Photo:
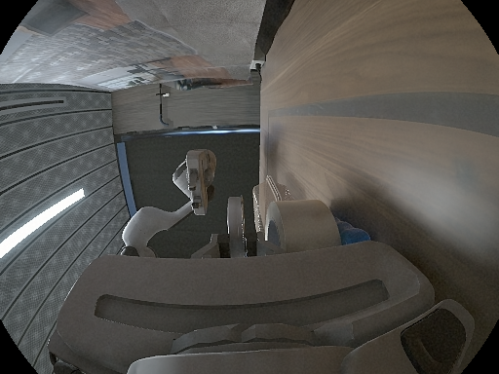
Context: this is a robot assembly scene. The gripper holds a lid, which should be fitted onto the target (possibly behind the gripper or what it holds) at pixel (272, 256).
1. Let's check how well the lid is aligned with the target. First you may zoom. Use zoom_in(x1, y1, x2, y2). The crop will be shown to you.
zoom_in(110, 30, 420, 340)
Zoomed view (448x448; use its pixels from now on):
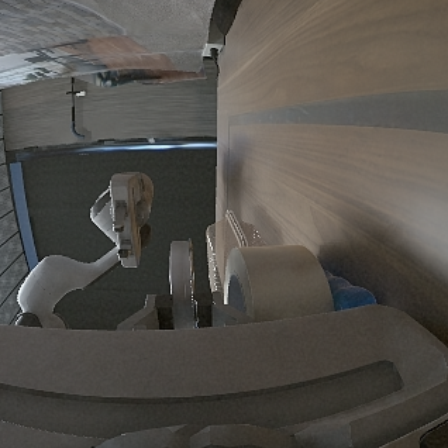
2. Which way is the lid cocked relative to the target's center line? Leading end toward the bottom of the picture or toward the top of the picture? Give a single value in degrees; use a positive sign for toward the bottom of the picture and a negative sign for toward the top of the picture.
-1
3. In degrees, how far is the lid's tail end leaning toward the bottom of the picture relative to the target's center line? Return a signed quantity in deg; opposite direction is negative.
1
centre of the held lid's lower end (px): (194, 298)
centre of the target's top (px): (235, 326)
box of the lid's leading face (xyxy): [190, 238, 198, 358]
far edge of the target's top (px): (224, 324)
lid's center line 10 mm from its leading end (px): (180, 299)
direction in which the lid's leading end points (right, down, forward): [1.00, -0.04, 0.07]
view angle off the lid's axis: 88°
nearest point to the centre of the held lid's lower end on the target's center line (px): (195, 329)
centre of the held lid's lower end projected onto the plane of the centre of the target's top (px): (234, 296)
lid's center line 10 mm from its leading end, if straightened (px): (180, 298)
